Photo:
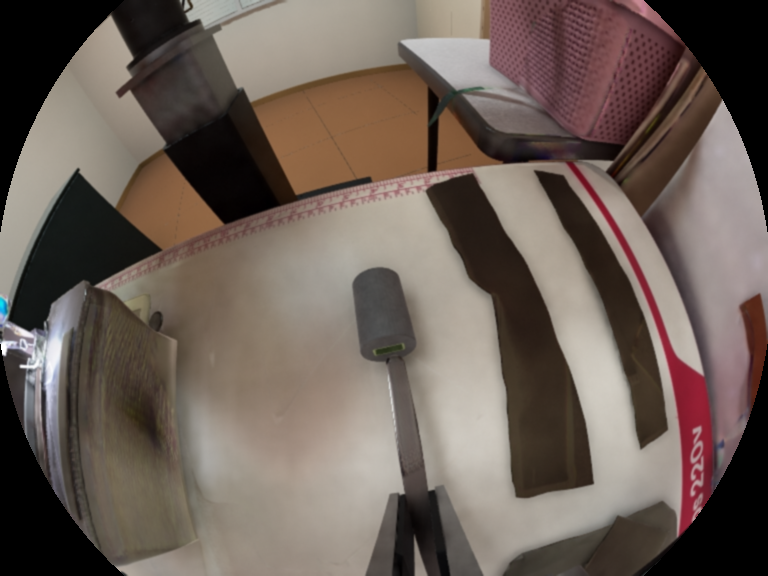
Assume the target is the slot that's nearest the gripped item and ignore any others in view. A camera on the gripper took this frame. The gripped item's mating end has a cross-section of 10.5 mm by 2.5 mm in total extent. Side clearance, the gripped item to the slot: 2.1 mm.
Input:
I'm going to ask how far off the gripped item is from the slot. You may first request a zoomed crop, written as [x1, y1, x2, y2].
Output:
[350, 320, 450, 420]
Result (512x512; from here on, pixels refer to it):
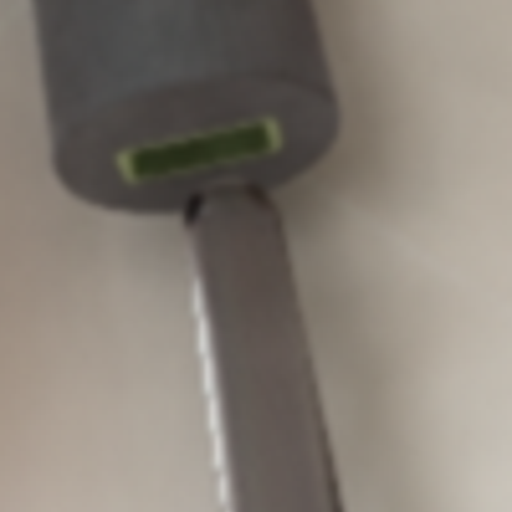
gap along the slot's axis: 3 mm
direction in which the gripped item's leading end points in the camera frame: [-0.14, -0.76, 0.64]
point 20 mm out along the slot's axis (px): (235, 333)
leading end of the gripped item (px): (223, 177)

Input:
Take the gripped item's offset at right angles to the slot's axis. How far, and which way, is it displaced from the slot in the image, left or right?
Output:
2 mm right

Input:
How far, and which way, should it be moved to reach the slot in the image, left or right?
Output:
2 mm left
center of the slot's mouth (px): (199, 151)
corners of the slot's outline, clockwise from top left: (123, 153), (266, 121), (272, 149), (135, 180)

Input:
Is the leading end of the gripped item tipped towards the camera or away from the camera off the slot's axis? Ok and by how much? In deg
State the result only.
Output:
0 degrees

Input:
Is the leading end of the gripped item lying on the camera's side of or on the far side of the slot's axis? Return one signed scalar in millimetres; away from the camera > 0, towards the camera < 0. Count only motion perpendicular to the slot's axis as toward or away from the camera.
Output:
2
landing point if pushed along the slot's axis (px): (218, 155)
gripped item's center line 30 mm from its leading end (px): (274, 457)
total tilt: 1 degree
